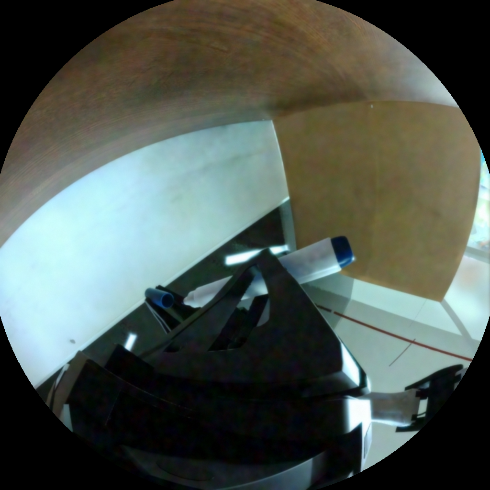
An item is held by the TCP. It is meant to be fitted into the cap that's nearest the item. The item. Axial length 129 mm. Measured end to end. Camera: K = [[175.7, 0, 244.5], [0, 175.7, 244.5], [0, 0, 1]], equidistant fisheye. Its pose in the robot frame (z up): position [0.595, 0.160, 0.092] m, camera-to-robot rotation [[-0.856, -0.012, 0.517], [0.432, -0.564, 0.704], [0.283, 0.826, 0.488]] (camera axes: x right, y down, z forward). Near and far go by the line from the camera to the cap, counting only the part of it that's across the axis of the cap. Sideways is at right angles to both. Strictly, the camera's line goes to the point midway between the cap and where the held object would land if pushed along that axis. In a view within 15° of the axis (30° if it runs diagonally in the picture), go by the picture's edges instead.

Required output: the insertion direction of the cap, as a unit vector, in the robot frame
[1.00, 0.00, 0.06]
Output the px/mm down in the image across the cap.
1.0
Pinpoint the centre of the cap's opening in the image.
(167, 300)
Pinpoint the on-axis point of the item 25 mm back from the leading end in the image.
(199, 297)
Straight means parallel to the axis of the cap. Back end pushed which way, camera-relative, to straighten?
Away from the camera.
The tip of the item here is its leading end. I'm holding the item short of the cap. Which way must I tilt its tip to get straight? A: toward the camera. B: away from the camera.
A
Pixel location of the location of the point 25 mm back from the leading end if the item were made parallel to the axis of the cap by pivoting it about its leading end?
(202, 308)
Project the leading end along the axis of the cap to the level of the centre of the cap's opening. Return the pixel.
(167, 297)
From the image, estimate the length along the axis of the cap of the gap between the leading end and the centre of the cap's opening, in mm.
23.7
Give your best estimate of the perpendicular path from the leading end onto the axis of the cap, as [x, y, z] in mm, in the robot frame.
[-0.1, -2.2, 2.3]
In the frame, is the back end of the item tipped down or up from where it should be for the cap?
up
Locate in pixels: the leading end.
(182, 302)
